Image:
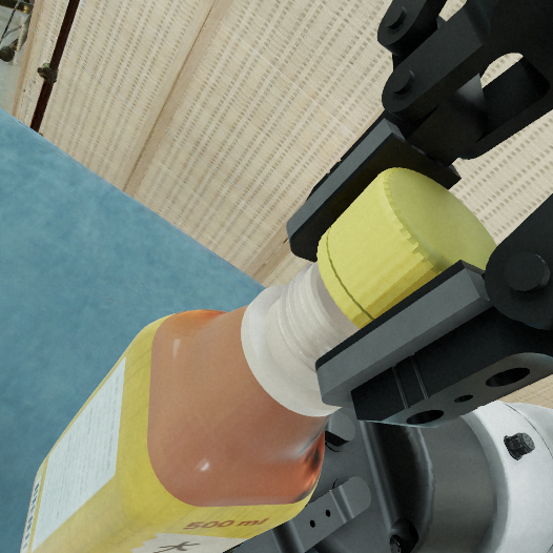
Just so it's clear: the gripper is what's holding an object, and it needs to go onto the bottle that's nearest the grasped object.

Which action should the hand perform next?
It's lined up and straight, so guide it straight on.
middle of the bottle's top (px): (356, 301)
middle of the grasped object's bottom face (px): (375, 285)
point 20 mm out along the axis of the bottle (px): (420, 247)
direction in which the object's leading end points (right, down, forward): [-0.51, 0.64, 0.58]
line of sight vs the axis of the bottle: 55.7°
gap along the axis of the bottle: 6.5 mm
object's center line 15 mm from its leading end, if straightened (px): (425, 242)
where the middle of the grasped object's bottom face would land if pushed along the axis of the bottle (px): (355, 301)
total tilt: 2.0°
